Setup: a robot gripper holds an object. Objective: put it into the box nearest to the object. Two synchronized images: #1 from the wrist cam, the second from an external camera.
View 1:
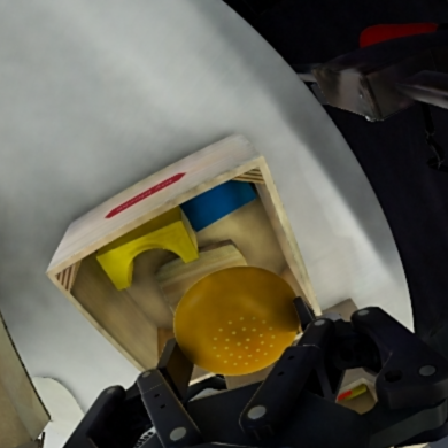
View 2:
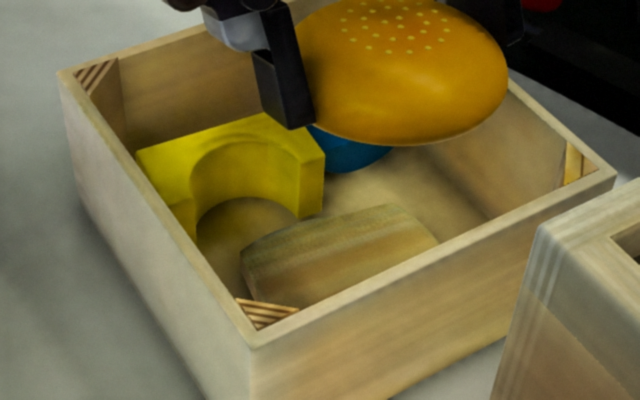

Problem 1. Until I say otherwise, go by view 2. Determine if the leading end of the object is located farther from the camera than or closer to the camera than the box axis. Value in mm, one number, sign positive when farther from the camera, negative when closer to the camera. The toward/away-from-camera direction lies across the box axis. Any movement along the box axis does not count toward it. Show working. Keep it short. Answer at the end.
View 2: leading end at (390, 82), box at (327, 120)
View 1: leading end at (236, 319), box at (200, 304)
Let g be the gap along the axis, d the offset away from view 2's camera, and s the offset to the right in view 2
s ≈ 18.8 mm
In view 2 it looks 12.8 mm out along the axis: 0.75 g + 0.66 d - 0.02 s = 12.8
In view 1 it looks 11.6 mm out along the axis: 0.65 g - 0.73 d + 0.22 s = 11.6
Solving: g = 14.9 mm, d = 3.0 mm
Answer: 3.0
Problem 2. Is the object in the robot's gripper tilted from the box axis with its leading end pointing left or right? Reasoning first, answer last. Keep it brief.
Leading end at (390, 82)
20 mm back along its center line: (394, 26)
If it were straight, that would be at (396, 30)
The difference has a component of 2.3 px left
At about 3.35 px/mm, that's 2.3 / 3.35 = 0.7 mm
Its back end leans asin(0.7 / 20) = 2° that way, so its leading end points right
Answer: right
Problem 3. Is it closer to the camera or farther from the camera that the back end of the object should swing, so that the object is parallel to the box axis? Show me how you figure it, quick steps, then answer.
Leading end at (390, 82)
20 mm back along its center line: (394, 26)
If it were straight, that would be at (396, 30)
The difference has a component of 4.4 px farther from the camera
At about 2.0 px/mm, that's 4.4 / 2.0 = 2.2 mm
Its back end leans asin(2.2 / 20) = 6° that way, so its leading end points closer to the camera
Answer: closer
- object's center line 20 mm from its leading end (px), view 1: (243, 342)
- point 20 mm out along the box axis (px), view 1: (204, 328)
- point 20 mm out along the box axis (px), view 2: (330, 71)
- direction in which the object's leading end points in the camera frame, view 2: [-0.02, 0.77, 0.63]
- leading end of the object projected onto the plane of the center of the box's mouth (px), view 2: (386, 119)
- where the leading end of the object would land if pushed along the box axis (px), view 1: (232, 302)
